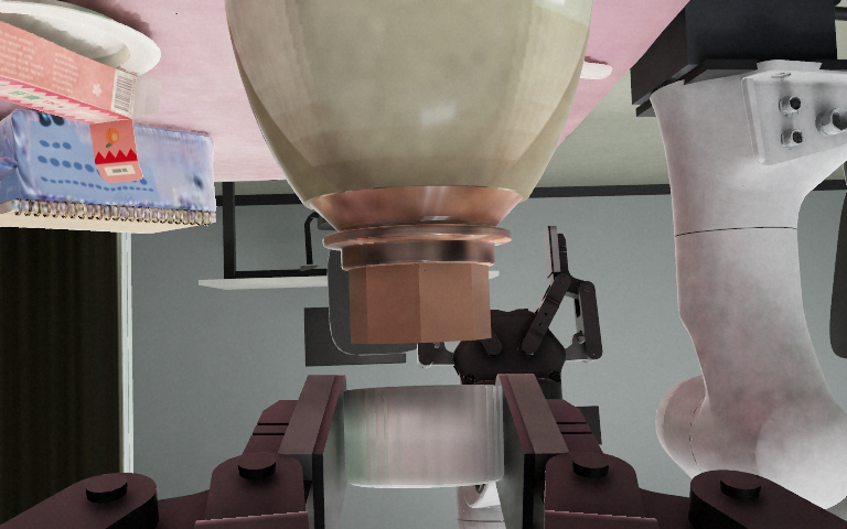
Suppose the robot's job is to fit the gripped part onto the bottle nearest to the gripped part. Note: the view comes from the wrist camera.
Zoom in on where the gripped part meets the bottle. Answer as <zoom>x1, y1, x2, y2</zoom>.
<zoom>320, 289, 560, 529</zoom>
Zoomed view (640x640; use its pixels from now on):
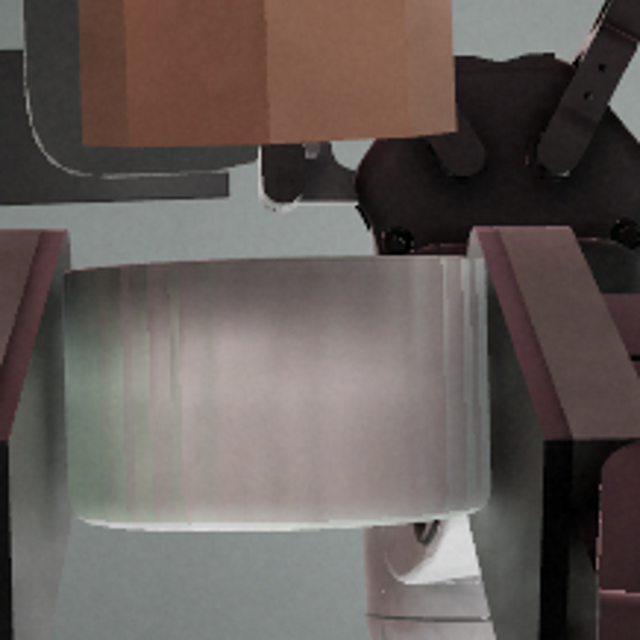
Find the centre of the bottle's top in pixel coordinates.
[270, 138]
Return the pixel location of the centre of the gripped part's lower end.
[275, 266]
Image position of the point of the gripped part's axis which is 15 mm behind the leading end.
[281, 494]
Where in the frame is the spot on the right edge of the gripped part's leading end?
[487, 260]
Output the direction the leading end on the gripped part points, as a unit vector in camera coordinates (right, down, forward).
[-0.03, -0.98, 0.19]
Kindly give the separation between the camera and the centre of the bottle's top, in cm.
14.2 cm
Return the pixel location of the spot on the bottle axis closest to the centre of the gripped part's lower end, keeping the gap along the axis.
[275, 280]
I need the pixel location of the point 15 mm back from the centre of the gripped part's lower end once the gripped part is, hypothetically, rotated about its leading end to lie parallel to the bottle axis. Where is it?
[282, 490]
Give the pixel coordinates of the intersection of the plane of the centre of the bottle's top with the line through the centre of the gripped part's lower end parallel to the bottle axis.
[270, 134]
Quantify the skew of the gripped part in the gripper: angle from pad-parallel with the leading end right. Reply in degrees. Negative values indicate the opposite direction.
-1.4
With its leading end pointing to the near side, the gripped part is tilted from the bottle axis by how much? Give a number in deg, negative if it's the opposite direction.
-7.3
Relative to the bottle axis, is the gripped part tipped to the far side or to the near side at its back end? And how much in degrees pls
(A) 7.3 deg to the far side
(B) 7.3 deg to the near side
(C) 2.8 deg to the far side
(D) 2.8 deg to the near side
B
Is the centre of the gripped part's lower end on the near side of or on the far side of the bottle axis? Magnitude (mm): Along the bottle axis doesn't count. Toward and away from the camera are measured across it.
Can't tell exactly from this view: probably between 5.0 mm to the near side and 21.0 mm to the far side. I'd look again from closer, or from another side.
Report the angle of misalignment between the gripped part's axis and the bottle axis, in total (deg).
7.3 deg
